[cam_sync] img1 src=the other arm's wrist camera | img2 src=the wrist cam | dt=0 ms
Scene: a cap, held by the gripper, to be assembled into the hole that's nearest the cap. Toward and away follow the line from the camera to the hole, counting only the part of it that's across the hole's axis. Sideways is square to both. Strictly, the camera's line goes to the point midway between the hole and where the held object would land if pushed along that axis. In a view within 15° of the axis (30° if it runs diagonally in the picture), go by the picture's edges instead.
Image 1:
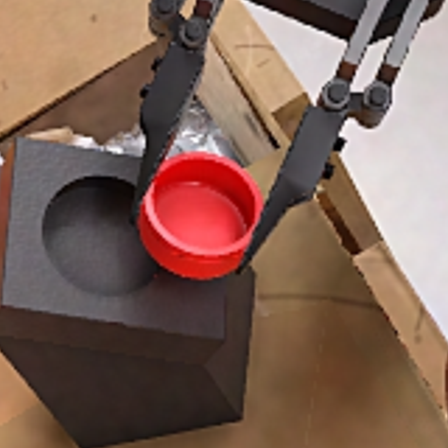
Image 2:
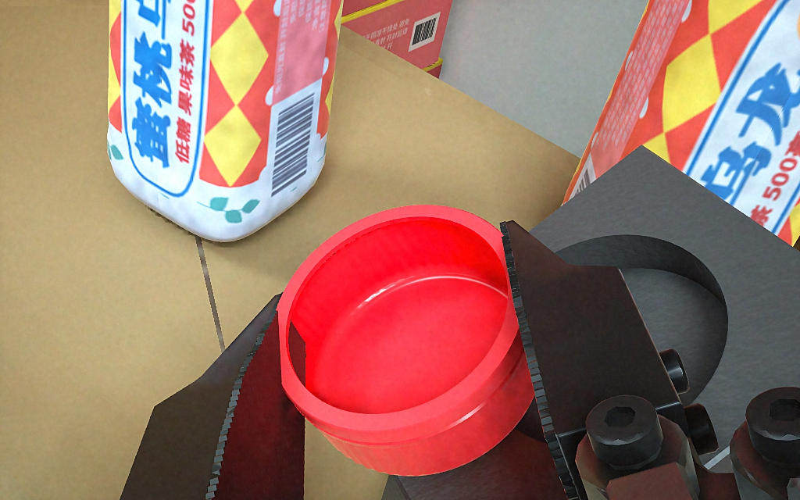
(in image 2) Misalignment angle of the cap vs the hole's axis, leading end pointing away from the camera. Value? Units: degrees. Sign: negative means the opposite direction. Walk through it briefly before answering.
If it were straight, the cap would be seen about 43° from end-on
It's seen about 35° from end-on
Its back end leans 43 - 35 = 8° toward the camera, so its leading end points away from the camera
=> 8
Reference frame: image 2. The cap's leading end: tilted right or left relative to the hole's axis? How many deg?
left, 7 degrees
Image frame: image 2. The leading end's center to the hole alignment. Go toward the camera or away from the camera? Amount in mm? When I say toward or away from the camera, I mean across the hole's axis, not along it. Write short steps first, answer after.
Image 2: leading end at (428,367), hole at (596,333)
Image 1: leading end at (194,229), hole at (105,235)
Let g be the gap along the axis, d the offset away from image 2's camera, and s the offset to the right in image 2
s ≈ -26.6 mm
In image 2 it looks 7.9 mm out along the axis: 0.62 g + 0.78 d + 0.11 s = 7.9
In image 1 it looks 17.8 mm out along the axis: 0.43 g - 0.84 d - 0.34 s = 17.8
Solving: g = 18.6 mm, d = -0.9 mm
=> away, 0.9 mm
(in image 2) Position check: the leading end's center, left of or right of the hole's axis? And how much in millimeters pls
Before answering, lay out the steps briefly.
Leading end at (428,367), hole at (596,333)
Gap along the axis ≈ 18.5 mm
Pushed straight in, it lands at (474,422)
Its miss has a component of 151.3 px left
Scale that way ≈ 5.7 px/mm
Offset = 151.3 / 5.7 = 26.5 mm
=> left, 26.5 mm
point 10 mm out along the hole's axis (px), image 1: (112,224)
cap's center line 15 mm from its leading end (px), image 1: (202,206)
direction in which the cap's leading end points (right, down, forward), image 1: [-0.09, 0.60, 0.80]
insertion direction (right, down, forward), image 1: [-0.19, 0.47, 0.86]
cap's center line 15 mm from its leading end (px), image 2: (398,317)
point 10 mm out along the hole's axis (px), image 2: (577,300)
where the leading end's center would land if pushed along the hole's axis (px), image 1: (180,249)
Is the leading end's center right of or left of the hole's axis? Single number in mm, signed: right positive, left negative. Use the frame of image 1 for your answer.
26.4
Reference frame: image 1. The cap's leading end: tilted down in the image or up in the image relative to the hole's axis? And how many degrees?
down, 8 degrees
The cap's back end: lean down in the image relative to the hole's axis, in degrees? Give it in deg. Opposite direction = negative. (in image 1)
-8
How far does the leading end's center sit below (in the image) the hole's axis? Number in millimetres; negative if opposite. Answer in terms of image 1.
3.4
